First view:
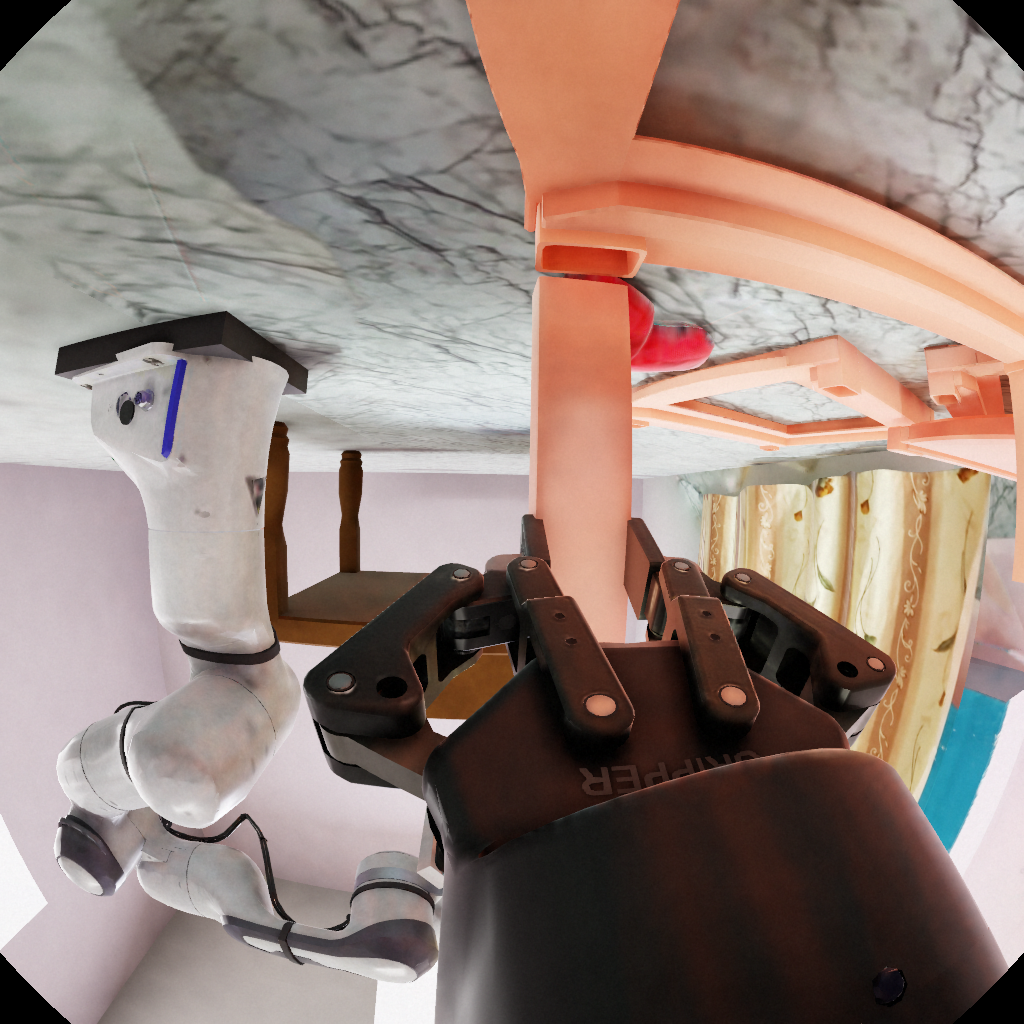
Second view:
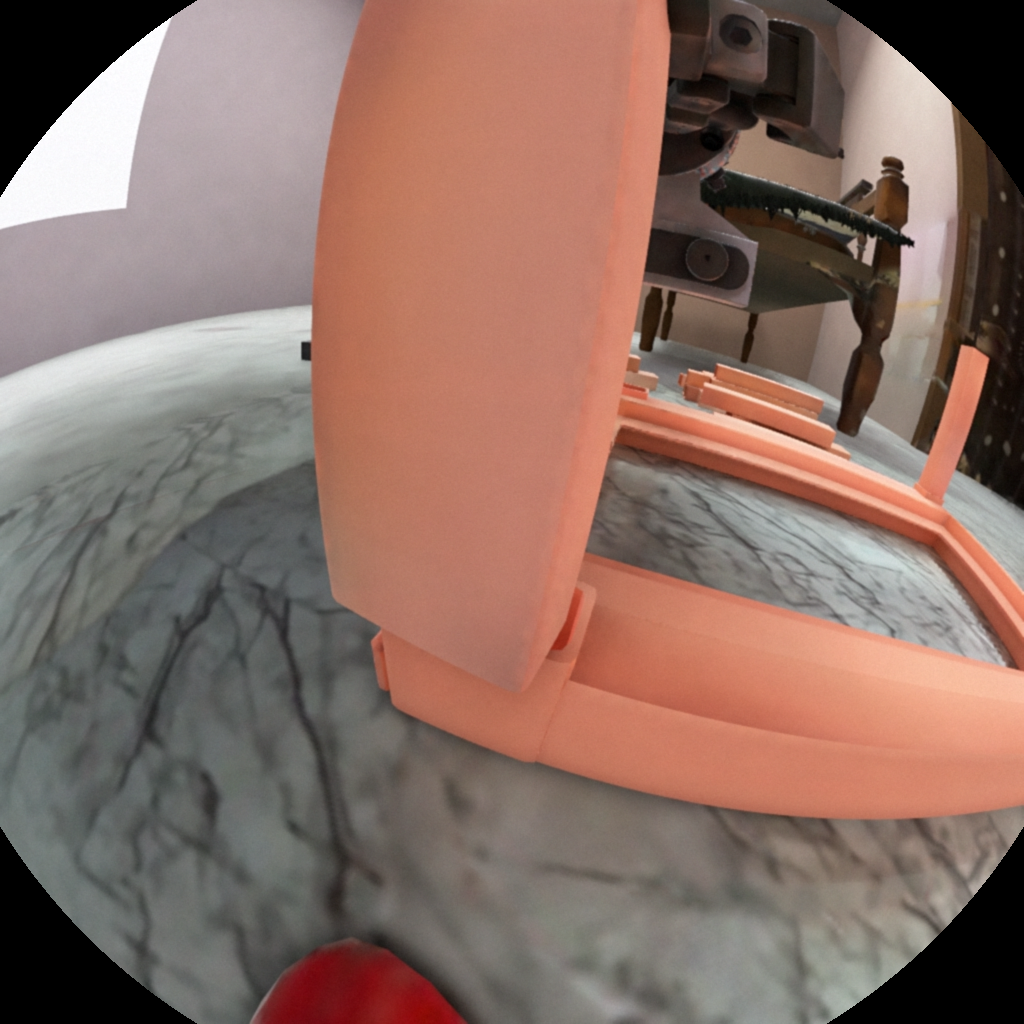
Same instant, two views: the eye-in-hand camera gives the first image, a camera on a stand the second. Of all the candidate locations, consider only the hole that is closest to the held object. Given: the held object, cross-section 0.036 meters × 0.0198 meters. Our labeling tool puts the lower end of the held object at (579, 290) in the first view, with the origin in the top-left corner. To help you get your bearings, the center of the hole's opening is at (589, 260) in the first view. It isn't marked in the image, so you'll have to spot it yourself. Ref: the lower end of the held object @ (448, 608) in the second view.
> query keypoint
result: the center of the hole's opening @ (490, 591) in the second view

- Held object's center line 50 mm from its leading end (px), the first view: (580, 409)
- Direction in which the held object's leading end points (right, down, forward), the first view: [0.02, -1.00, -0.01]
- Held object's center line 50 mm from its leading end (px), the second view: (474, 274)
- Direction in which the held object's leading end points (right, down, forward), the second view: [-0.12, 0.87, 0.48]
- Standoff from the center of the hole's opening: 6.7 mm
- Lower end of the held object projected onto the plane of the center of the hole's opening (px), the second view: (447, 635)
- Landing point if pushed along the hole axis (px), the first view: (578, 276)

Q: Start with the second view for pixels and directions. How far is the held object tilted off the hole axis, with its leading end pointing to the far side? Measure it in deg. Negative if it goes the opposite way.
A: -1

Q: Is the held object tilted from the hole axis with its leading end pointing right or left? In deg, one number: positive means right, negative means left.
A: 0

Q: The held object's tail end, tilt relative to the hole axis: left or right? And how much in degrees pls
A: 0°

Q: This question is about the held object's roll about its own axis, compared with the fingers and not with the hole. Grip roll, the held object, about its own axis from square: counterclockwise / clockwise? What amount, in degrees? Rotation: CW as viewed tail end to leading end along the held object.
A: Clockwise, 3°

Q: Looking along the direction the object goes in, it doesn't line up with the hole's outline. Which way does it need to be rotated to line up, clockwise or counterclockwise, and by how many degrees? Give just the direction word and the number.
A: counterclockwise 5

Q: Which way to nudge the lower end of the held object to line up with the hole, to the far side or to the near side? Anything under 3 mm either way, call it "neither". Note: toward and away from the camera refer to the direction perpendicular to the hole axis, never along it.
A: Far side

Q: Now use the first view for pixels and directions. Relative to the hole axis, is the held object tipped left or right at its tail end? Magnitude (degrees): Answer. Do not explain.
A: 0°

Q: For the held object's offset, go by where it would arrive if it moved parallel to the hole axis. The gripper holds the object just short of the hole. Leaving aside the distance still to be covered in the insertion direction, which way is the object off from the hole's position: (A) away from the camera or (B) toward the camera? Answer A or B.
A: A

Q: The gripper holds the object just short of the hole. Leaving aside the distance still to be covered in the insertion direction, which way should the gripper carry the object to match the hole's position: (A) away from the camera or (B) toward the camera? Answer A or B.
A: B

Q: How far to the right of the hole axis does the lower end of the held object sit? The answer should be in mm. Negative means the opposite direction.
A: -4.4
